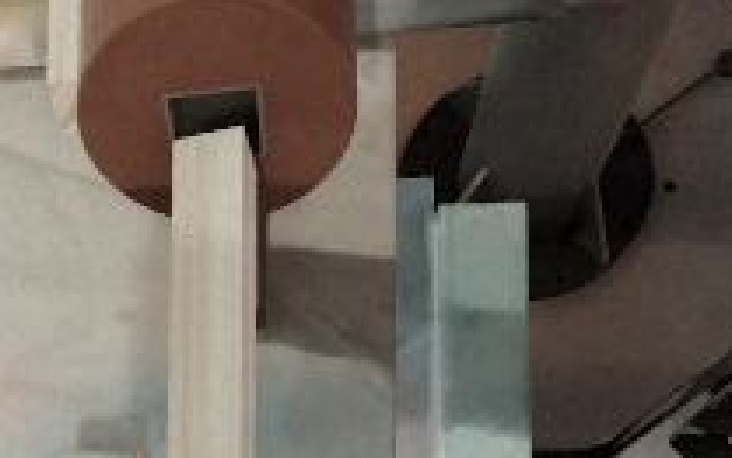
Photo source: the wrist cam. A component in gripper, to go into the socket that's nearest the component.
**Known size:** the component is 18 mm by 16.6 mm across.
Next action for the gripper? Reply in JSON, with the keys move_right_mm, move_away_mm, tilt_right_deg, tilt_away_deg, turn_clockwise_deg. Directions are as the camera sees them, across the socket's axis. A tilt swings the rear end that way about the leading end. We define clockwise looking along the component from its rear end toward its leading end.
{"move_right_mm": -0.1, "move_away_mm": -0.3, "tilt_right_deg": 0, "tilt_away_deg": 0, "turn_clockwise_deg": 7}
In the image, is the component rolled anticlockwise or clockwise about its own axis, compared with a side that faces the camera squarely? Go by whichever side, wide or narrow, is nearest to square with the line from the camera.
anticlockwise
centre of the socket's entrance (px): (216, 127)
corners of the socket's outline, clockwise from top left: (166, 98), (256, 88), (261, 153), (180, 162)
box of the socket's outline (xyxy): [166, 88, 261, 162]
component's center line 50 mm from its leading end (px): (213, 341)
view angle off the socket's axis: 48 degrees
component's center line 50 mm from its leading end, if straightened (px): (215, 341)
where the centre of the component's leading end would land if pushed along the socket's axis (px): (216, 128)
